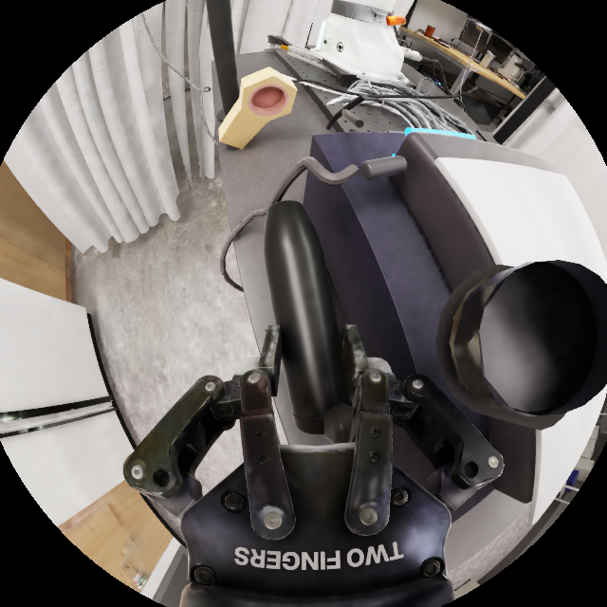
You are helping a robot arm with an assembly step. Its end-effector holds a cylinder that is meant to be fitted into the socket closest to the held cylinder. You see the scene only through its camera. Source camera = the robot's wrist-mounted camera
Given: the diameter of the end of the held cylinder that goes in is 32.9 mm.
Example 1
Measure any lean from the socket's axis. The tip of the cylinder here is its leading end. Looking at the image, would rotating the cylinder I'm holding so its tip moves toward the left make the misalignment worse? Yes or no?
No

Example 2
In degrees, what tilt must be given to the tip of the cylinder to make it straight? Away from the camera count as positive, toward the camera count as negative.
+7°

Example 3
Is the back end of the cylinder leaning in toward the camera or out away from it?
away

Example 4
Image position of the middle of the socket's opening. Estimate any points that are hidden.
(268, 100)

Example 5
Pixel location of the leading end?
(284, 207)

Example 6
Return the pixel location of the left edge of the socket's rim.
(251, 105)

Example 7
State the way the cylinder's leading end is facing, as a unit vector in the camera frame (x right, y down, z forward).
[-0.18, -0.98, 0.05]

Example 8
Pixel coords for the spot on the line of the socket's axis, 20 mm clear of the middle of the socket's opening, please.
(271, 108)

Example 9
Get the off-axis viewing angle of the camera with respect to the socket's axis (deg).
29°

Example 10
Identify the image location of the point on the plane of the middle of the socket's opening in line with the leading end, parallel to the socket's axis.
(256, 103)

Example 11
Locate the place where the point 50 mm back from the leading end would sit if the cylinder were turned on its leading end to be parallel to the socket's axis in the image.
(301, 273)
